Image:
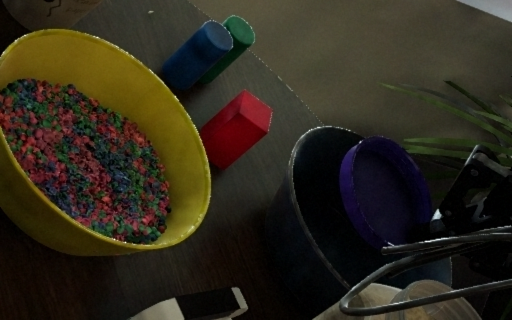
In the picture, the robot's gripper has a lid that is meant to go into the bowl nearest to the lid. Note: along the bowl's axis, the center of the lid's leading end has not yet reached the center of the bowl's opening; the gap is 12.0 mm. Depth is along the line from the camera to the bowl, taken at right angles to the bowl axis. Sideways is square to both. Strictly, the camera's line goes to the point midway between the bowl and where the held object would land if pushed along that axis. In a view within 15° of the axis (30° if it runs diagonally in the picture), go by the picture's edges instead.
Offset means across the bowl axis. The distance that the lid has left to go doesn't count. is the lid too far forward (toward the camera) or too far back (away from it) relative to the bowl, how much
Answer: too far back, 6 mm
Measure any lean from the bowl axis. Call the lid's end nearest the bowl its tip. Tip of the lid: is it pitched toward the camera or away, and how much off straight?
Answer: Away, 5°
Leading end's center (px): (378, 198)
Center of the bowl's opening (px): (373, 220)
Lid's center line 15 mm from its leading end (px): (392, 192)
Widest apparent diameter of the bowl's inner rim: 214 px
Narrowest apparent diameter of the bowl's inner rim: 117 px
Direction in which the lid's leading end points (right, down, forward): [-0.68, 0.33, 0.65]
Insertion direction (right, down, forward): [-0.62, 0.52, 0.58]
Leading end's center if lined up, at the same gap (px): (383, 212)
